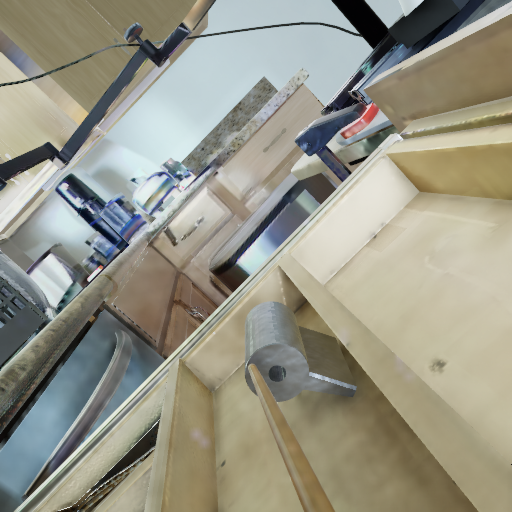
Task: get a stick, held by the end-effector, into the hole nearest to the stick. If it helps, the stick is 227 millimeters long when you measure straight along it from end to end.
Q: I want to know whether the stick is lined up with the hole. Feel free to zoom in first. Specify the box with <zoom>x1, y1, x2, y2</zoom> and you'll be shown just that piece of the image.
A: <zoom>190, 310, 310, 430</zoom>
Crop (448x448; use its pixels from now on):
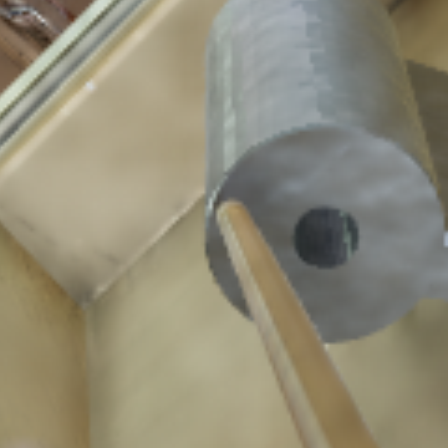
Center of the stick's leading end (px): (231, 214)
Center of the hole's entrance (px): (326, 237)
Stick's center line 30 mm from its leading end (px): (295, 352)
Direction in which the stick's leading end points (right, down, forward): [-0.20, -0.19, 0.96]
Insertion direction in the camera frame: [-0.02, -0.26, 0.97]
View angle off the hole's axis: 29 deg
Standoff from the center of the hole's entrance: 0.9 mm
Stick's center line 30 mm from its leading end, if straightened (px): (236, 377)
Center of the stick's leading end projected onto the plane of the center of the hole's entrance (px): (231, 210)
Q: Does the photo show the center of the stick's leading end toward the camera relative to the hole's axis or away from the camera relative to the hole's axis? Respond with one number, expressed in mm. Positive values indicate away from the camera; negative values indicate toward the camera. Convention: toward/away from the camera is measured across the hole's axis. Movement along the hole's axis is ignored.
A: -4.1
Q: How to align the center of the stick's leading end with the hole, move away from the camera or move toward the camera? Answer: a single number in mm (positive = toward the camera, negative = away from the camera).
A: -4.1
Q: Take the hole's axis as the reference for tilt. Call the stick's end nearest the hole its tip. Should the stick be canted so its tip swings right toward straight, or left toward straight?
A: Right
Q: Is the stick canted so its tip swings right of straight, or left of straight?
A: Left
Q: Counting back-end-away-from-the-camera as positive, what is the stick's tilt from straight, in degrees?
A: -3 degrees
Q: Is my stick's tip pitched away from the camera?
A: Yes.
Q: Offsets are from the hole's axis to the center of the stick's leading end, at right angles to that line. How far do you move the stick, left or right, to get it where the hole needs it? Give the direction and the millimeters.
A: 9.7 mm right
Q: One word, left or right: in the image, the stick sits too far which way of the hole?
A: left
